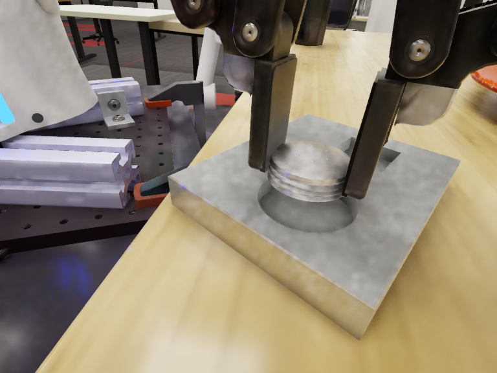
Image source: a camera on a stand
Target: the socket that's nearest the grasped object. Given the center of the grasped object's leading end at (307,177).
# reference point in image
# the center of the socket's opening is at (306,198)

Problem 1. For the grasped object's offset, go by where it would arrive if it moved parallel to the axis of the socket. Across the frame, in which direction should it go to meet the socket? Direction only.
right
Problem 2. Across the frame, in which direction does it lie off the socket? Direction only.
left
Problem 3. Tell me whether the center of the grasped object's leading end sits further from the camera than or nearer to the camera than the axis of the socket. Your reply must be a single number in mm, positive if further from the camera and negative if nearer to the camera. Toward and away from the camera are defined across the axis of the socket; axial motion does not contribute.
+7.6
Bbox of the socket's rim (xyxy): [257, 172, 358, 232]
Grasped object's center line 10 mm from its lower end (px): (312,154)
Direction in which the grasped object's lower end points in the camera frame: [-0.05, 0.83, 0.56]
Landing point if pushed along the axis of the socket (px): (306,186)
